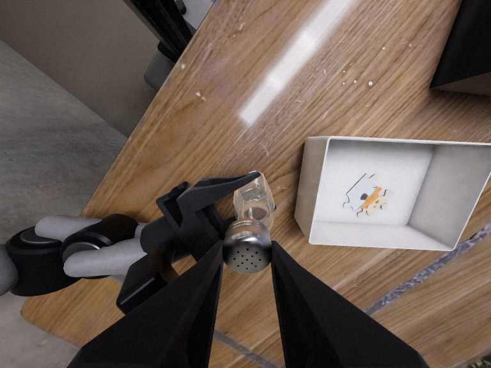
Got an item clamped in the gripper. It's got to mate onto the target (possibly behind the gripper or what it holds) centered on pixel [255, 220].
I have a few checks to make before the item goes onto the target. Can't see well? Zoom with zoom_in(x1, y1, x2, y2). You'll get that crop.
zoom_in(190, 190, 290, 290)
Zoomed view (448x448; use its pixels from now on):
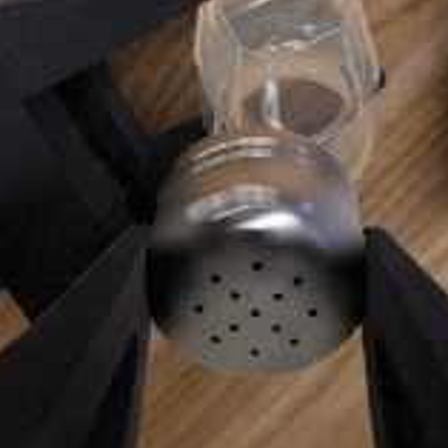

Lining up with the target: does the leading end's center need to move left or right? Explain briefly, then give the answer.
Leading end at (257, 210), target at (293, 138)
Gap along the axis ≈ 15.5 mm
Pushed straight on, it lands at (257, 161)
Its miss has a component of 36.2 px left
Scale that way ≈ 5.32 px/mm
Offset = 36.2 / 5.32 = 6.8 mm
Answer: Right

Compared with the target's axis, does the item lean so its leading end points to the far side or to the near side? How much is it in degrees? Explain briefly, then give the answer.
Leading end at (257, 210)
20 mm back along its center line: (256, 306)
If it were straight, that would be at (256, 294)
The difference has a component of 12.0 px to the far side
At about 5.91 px/mm, that's 12.0 / 5.91 = 2.0 mm
Its rear end leans asin(2.0 / 20) = 6° that way, so its leading end points to the near side
Answer: 6° to the near side

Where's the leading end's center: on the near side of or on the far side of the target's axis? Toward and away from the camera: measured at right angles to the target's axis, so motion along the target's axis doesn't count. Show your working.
Leading end at (257, 210), target at (293, 138)
Gap along the axis ≈ 15.5 mm
Pushed straight on, it lands at (257, 161)
Its miss has a component of 21.4 px to the far side
Scale that way ≈ 4.75 px/mm
Offset = 21.4 / 4.75 = 4.5 mm
Answer: Far side

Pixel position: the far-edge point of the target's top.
(295, 209)

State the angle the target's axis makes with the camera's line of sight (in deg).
29

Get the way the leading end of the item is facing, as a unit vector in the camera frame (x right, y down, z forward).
[0.02, -0.37, 0.93]

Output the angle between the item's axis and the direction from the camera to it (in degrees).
40

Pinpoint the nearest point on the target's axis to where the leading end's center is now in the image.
(297, 185)

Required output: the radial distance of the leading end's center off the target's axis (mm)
8.2
